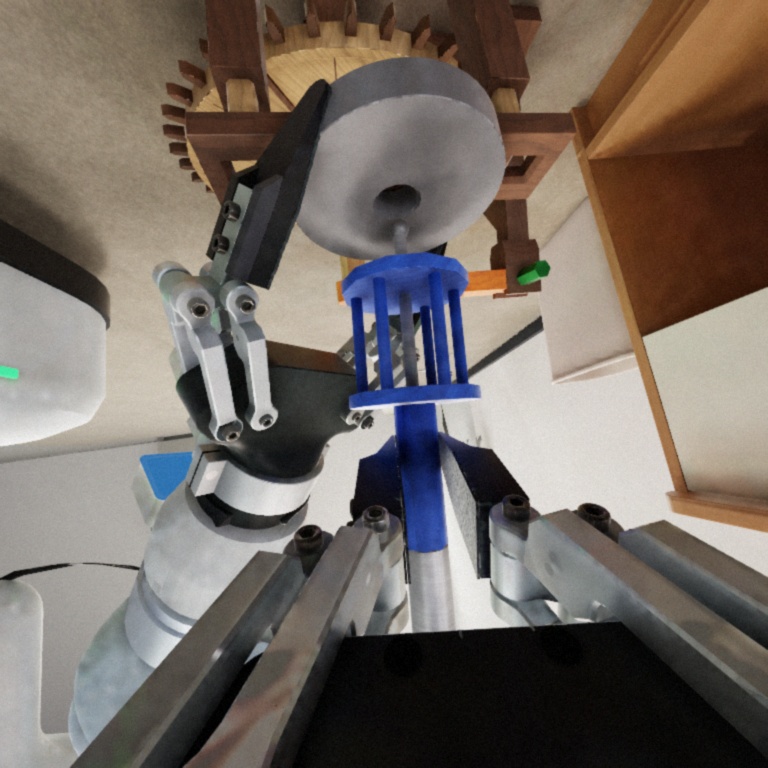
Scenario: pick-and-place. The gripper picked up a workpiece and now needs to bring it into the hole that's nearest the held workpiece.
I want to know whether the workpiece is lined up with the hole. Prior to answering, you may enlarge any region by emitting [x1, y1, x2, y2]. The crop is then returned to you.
[330, 150, 480, 300]
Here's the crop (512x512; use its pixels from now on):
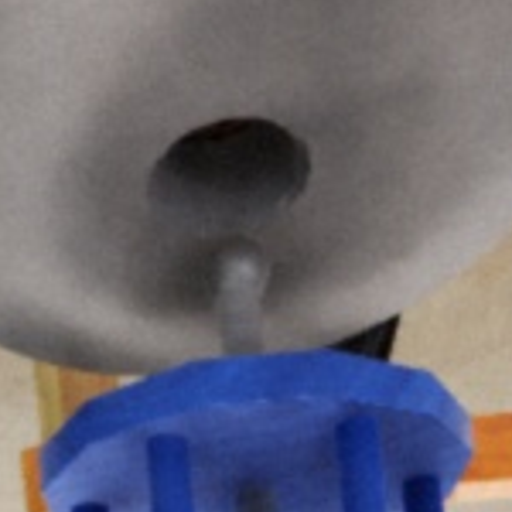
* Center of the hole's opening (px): [228, 180]
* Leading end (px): [232, 240]
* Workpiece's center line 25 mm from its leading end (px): [249, 438]
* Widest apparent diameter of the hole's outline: 156 px
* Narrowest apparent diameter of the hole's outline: 106 px
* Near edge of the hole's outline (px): [219, 123]
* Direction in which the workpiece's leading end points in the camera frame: [-0.08, -0.99, 0.11]
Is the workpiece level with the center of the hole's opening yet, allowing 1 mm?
Yes
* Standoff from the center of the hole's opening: 0.7 mm
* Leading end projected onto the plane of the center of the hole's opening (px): [231, 234]
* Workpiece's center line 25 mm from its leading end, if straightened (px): [264, 430]
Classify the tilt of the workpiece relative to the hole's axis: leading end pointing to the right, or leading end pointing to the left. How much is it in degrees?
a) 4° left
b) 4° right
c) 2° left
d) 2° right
b
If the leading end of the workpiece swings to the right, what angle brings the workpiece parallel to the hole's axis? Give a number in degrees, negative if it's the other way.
-4
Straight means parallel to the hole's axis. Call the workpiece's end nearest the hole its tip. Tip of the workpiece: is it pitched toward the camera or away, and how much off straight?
Toward, 4°
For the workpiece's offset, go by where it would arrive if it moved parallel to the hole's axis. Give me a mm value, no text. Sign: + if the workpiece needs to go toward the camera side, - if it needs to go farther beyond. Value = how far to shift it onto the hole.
9.2
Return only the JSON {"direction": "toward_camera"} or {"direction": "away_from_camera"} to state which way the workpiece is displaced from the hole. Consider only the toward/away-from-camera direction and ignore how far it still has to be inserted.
{"direction": "away_from_camera"}
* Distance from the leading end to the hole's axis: 9.3 mm
